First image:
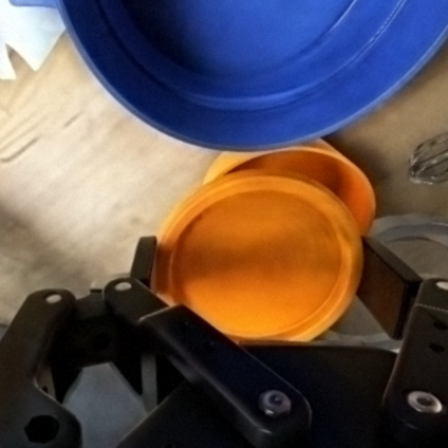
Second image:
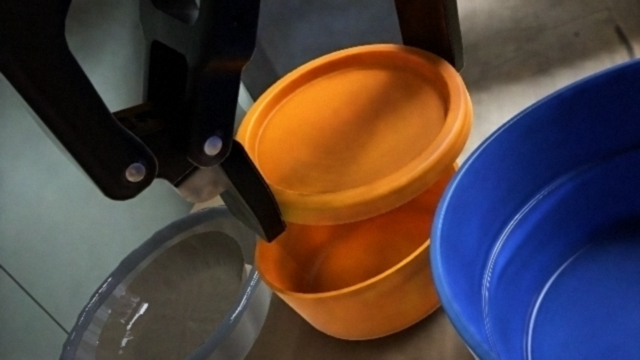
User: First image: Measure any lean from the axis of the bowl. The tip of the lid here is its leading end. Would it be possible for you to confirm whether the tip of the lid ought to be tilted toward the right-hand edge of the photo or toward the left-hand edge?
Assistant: It ought to be tilted toward the right-hand edge.
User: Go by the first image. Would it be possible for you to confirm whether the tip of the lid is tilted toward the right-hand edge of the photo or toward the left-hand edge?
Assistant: It is tilted toward the left-hand edge.
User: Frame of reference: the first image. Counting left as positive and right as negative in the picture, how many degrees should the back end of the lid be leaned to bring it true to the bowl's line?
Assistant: 6°
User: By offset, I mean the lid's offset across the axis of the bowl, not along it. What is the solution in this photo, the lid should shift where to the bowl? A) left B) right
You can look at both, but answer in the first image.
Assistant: B
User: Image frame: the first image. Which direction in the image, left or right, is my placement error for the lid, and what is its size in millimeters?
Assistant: Left, 13.7 mm
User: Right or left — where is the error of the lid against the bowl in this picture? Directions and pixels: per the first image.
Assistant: Left
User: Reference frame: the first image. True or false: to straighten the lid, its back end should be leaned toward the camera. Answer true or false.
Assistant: false
